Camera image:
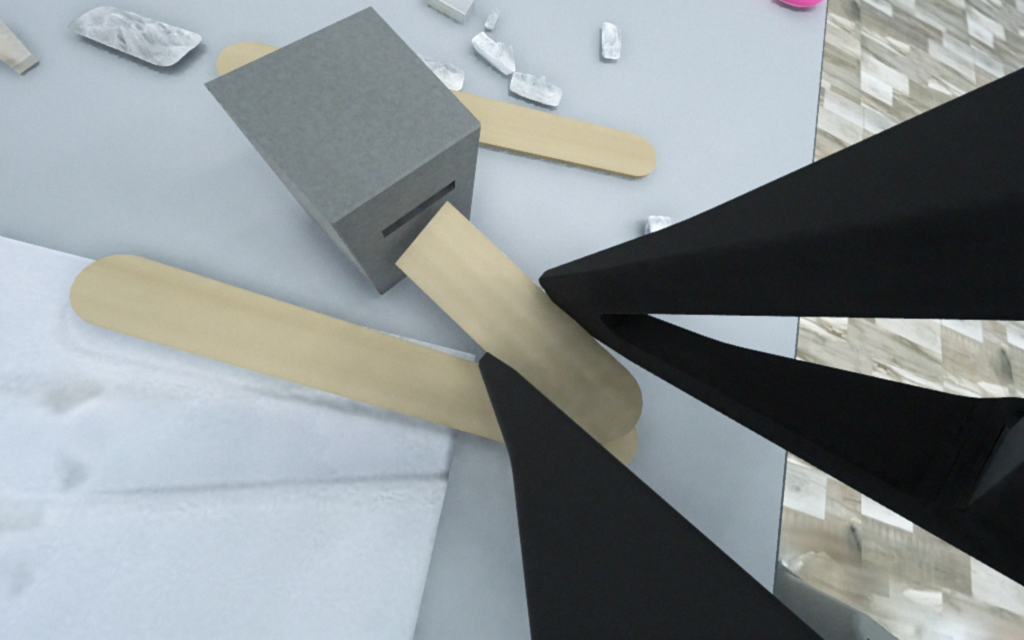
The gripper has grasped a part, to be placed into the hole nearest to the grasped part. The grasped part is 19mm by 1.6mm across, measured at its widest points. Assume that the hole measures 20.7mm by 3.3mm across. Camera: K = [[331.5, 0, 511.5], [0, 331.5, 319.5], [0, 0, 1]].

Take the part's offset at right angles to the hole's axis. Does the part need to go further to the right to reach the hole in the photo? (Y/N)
Y

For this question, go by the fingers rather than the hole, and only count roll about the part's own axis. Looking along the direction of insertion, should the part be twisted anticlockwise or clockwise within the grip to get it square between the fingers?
clockwise

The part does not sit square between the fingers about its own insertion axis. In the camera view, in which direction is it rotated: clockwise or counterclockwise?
Counterclockwise

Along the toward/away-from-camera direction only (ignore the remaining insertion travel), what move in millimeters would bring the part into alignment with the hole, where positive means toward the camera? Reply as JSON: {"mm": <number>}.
{"mm": 2.1}

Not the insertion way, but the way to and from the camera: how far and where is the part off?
2.1 mm too far from the camera

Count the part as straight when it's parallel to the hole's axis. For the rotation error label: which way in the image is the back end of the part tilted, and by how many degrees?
Right, 4°

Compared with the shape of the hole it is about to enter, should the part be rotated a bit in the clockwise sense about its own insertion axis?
Yes

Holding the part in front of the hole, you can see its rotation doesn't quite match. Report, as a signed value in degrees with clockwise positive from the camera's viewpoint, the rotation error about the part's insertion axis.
-25 degrees

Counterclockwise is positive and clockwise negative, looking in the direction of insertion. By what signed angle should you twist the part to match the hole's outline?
-25°
